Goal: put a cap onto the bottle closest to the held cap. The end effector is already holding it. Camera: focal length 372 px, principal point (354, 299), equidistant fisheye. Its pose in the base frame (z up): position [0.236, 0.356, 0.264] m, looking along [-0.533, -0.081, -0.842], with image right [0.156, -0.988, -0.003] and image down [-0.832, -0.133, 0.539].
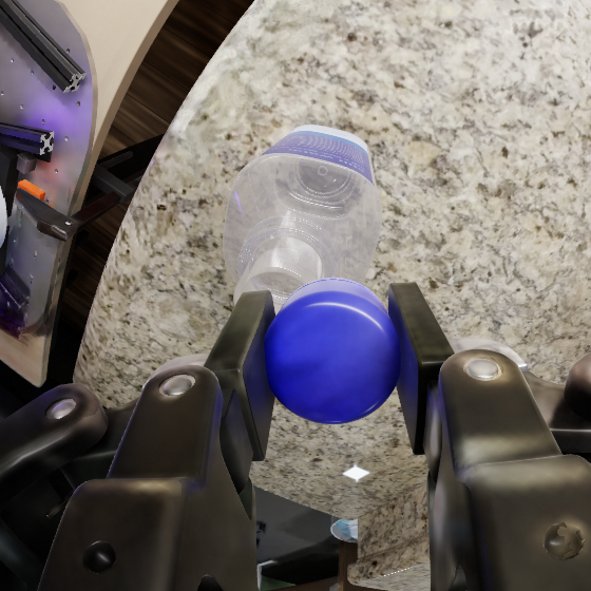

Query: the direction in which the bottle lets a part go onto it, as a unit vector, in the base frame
[0.00, 0.00, -1.00]
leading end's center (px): (333, 335)

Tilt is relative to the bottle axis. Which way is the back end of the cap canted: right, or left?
It's canted left.

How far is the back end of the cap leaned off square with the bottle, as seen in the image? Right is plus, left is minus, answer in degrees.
-3°

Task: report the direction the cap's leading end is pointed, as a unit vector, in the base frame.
[-0.38, -0.02, -0.92]

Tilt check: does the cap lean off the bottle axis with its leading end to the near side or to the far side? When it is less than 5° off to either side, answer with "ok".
far side

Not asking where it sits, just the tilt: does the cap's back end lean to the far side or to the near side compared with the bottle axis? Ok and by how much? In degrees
22° to the near side
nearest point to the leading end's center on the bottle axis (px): (268, 327)
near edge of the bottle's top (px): (281, 267)
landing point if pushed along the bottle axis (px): (335, 312)
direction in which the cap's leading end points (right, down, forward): [-0.04, -0.18, 0.98]

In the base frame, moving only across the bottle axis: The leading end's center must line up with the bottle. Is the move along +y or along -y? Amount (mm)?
17 mm +y
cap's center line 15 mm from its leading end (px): (332, 353)
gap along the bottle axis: 10 mm
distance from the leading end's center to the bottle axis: 17 mm
